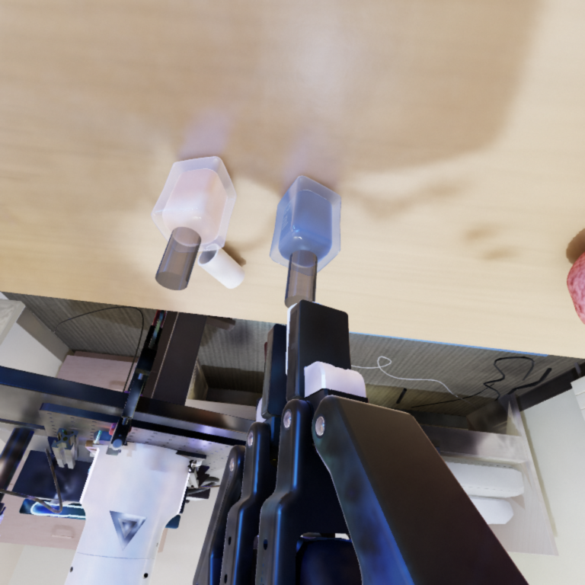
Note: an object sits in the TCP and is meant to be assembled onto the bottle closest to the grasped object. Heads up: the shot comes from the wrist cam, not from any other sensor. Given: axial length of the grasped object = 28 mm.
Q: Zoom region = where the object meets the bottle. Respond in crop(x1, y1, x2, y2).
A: crop(260, 260, 360, 360)
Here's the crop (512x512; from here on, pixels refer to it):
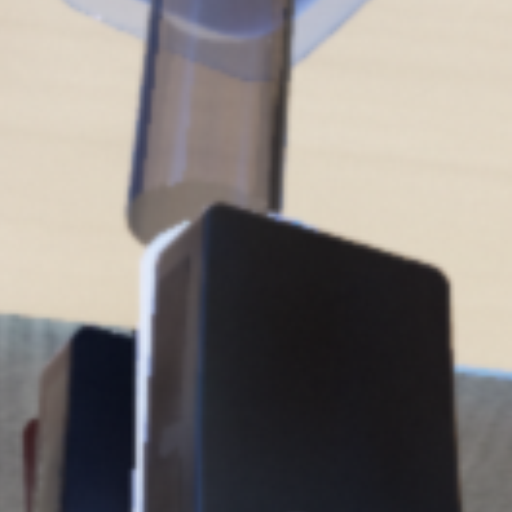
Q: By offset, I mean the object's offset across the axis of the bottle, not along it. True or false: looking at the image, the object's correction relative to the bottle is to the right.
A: False
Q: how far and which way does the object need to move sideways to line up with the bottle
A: 4 mm left
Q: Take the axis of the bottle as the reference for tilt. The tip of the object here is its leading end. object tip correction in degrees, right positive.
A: 3
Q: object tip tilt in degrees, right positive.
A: -3
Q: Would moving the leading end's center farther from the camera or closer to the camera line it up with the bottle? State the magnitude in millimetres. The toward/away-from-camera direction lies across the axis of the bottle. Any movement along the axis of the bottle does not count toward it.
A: 0 mm
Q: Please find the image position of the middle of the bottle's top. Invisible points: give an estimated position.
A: (203, 225)
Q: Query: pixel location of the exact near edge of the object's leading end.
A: (250, 211)
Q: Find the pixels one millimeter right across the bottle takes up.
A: 11.9
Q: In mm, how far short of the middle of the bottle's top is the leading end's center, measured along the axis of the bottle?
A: 4 mm
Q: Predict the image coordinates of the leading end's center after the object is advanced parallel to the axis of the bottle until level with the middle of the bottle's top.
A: (247, 229)
